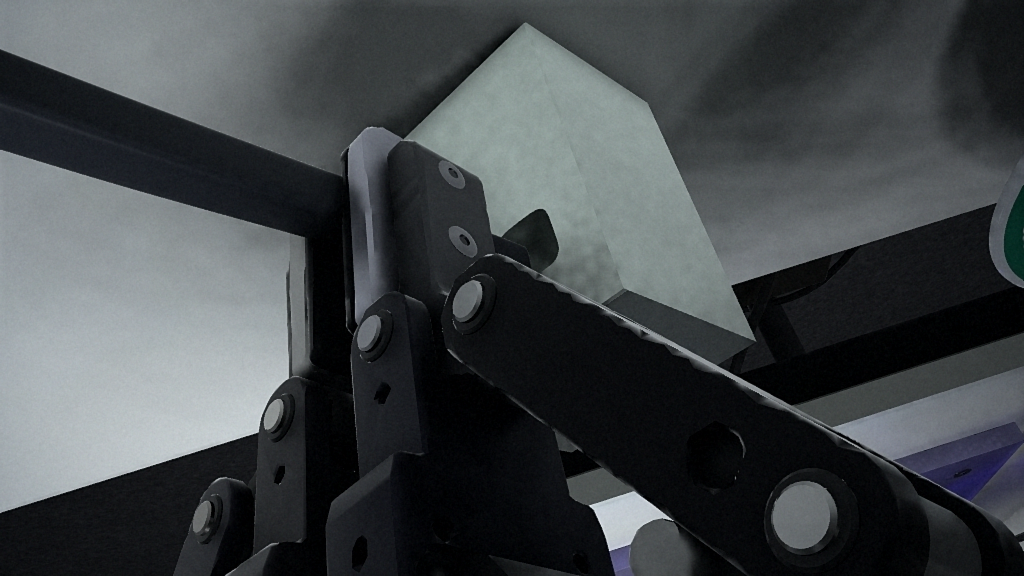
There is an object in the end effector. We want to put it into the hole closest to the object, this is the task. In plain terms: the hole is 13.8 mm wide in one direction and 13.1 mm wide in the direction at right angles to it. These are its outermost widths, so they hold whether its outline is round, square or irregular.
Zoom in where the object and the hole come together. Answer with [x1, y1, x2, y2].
[370, 150, 620, 400]
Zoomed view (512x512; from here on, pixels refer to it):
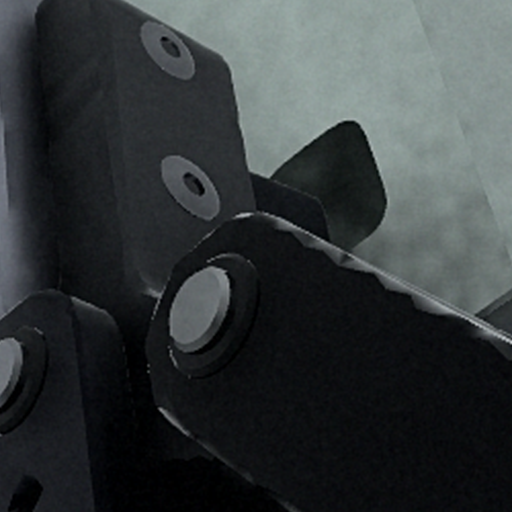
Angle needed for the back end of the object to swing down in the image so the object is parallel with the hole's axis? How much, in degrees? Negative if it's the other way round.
-1
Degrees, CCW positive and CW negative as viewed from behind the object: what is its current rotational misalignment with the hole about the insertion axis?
-10°
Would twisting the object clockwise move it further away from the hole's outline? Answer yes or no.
Yes
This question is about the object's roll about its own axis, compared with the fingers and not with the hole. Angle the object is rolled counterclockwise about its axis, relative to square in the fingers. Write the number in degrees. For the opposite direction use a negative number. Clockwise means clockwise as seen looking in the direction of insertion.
-11
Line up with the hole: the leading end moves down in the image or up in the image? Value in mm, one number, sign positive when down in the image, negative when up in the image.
-5
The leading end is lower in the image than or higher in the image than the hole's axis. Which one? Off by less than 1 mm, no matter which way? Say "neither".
Lower
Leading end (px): (298, 250)
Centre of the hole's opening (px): (322, 200)
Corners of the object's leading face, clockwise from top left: (258, 228), (327, 190), (340, 273), (270, 310)
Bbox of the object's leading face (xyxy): [258, 190, 340, 310]
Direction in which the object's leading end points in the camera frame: [0.69, 0.21, 0.69]
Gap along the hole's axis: 1 mm
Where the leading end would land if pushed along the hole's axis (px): (307, 253)
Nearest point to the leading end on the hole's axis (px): (313, 197)
